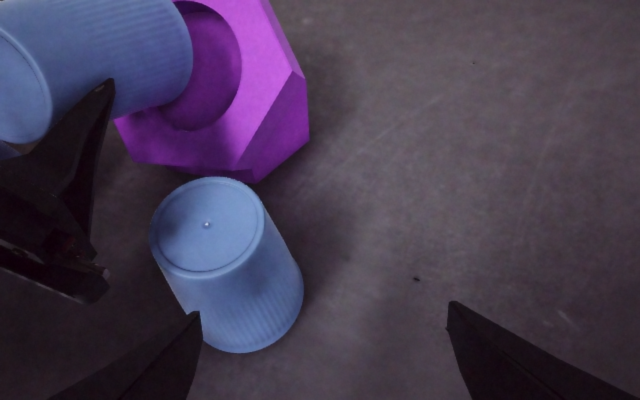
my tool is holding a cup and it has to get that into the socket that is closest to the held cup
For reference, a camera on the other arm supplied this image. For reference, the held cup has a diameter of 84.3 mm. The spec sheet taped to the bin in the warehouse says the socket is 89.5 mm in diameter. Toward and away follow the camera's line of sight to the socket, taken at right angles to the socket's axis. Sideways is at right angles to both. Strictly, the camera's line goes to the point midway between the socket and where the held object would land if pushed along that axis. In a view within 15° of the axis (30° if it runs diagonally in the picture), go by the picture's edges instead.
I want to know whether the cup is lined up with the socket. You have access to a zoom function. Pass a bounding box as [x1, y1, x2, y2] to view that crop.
[0, 0, 380, 380]
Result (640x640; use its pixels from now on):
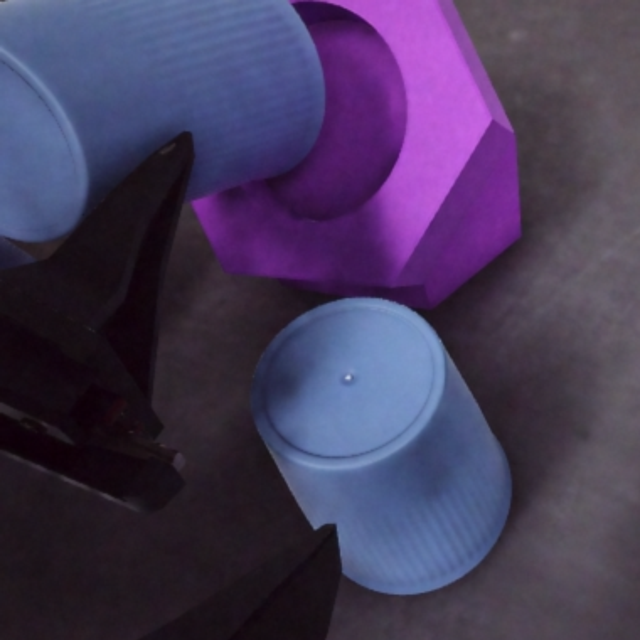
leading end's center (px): (226, 74)
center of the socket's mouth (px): (307, 113)
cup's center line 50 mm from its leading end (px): (139, 99)
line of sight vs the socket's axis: 33°
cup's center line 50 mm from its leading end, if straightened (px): (123, 33)
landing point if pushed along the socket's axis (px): (255, 85)
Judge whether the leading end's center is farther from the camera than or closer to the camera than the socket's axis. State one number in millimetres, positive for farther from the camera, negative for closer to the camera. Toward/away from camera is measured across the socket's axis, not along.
+27
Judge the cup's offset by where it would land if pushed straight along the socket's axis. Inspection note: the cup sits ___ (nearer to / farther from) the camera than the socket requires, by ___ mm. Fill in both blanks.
Farther from, 27 mm
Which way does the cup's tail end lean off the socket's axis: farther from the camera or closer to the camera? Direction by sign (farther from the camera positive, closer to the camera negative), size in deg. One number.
-10
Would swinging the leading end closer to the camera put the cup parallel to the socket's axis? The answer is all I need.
yes
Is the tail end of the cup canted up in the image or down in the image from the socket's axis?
down
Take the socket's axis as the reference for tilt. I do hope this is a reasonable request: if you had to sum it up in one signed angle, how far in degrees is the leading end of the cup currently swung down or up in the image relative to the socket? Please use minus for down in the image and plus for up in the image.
+21°
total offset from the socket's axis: 27 mm
